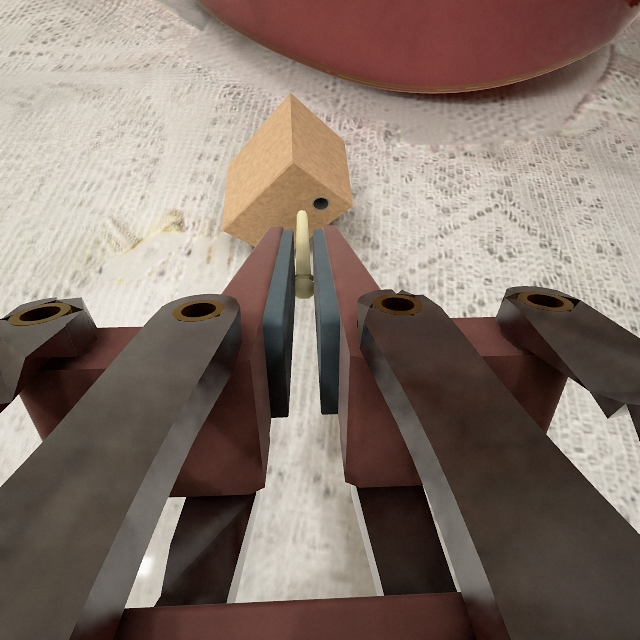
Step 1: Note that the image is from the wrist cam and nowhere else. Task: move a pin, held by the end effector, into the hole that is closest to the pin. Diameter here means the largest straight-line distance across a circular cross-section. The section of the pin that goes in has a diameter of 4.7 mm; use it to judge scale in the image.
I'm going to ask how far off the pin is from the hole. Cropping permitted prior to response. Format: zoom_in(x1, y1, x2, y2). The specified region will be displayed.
zoom_in(180, 110, 390, 320)
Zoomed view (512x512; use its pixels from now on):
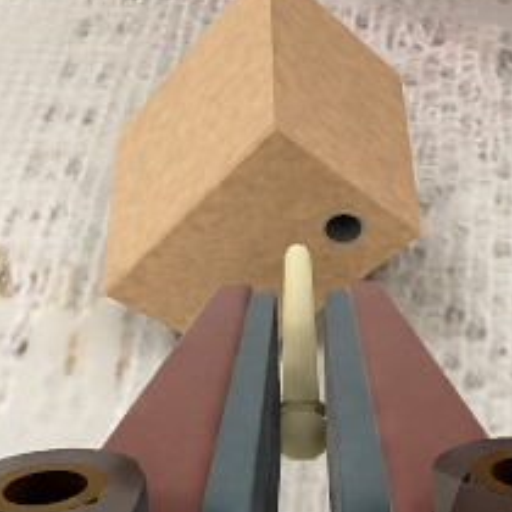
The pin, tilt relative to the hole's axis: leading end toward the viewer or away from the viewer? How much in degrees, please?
Toward, 13.3 degrees
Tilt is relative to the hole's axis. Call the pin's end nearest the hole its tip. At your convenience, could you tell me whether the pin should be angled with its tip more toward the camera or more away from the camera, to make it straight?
Away
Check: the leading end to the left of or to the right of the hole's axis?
Left
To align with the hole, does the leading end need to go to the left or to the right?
Right
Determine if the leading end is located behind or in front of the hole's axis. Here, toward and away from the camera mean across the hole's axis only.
In front
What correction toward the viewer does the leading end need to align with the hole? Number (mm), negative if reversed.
-12.4
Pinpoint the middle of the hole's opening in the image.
(343, 228)
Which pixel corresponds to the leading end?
(297, 249)
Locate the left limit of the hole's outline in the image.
(324, 229)
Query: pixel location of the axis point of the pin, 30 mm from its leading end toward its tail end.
(302, 459)
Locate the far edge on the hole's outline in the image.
(343, 242)
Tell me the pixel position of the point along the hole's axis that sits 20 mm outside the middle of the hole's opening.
(351, 329)
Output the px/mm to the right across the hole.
6.3
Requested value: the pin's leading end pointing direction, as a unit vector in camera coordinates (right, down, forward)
[-0.03, -0.97, 0.23]
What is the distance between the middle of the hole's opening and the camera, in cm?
14.3 cm
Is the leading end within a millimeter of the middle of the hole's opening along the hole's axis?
No
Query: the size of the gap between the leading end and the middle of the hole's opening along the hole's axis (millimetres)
15.6 mm
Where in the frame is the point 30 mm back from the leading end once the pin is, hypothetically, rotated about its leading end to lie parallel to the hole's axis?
(306, 435)
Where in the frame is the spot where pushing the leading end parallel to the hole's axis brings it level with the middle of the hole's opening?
(293, 168)
